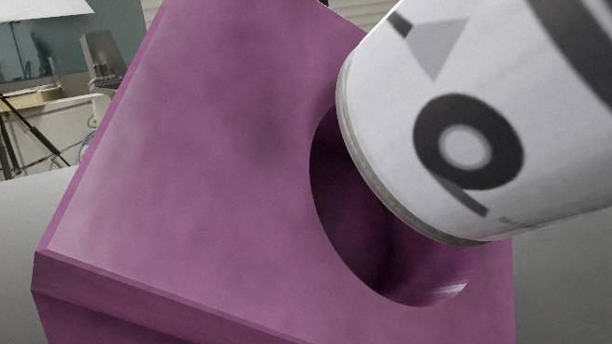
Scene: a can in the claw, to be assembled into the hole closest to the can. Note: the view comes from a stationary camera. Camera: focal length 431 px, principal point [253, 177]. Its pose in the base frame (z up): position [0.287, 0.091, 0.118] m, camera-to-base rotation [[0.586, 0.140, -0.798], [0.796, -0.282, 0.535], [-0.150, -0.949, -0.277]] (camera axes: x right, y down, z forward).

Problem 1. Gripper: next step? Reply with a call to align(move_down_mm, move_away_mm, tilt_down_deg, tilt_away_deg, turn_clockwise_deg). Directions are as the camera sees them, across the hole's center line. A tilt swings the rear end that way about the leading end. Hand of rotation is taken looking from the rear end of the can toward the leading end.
align(9.2, -3.0, 4, 0, 0)
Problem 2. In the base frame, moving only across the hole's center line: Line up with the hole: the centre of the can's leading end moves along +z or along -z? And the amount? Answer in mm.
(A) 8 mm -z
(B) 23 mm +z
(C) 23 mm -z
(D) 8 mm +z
A
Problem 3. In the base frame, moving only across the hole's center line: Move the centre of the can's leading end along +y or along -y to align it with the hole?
-y
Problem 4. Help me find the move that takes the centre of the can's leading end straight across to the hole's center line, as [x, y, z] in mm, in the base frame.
[4.4, -2.9, -8.2]
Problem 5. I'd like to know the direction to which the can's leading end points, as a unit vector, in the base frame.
[-0.85, 0.01, -0.53]
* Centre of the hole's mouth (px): [402, 191]
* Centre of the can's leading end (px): [430, 135]
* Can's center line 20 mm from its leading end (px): [510, 86]
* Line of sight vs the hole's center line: 49°
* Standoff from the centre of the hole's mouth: 12 mm
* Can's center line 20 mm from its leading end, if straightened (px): [514, 91]
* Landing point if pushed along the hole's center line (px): [392, 154]
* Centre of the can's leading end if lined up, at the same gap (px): [442, 175]
